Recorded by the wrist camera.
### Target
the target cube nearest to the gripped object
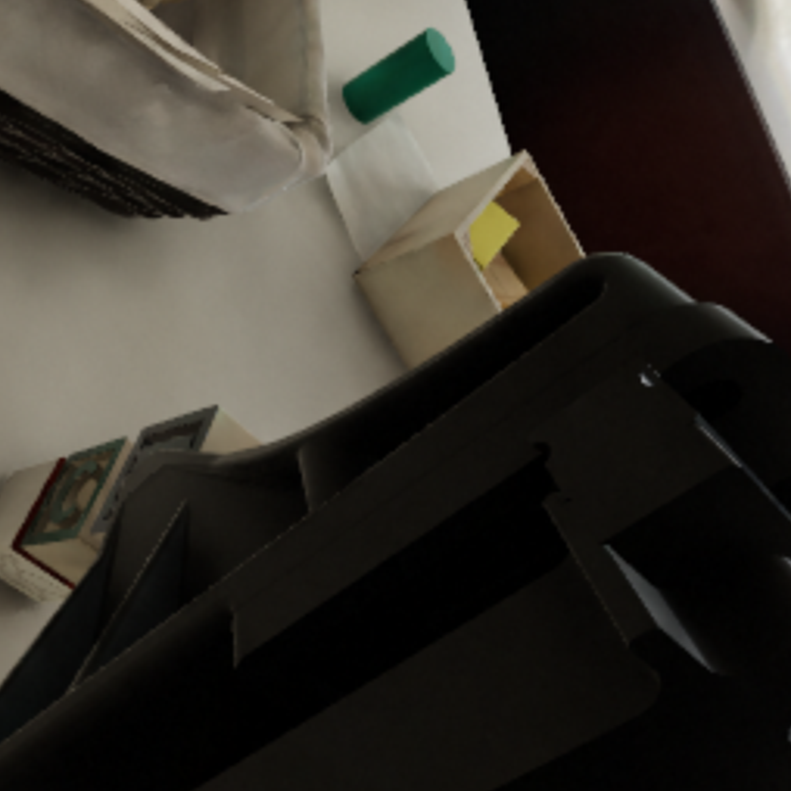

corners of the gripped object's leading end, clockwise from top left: [141, 428], [227, 495], [184, 603], [87, 534]
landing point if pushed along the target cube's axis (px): [138, 517]
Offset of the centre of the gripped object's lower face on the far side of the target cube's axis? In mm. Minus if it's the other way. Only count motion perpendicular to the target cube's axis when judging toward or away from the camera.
-2.4
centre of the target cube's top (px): [146, 517]
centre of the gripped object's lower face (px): [162, 513]
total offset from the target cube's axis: 2.4 mm
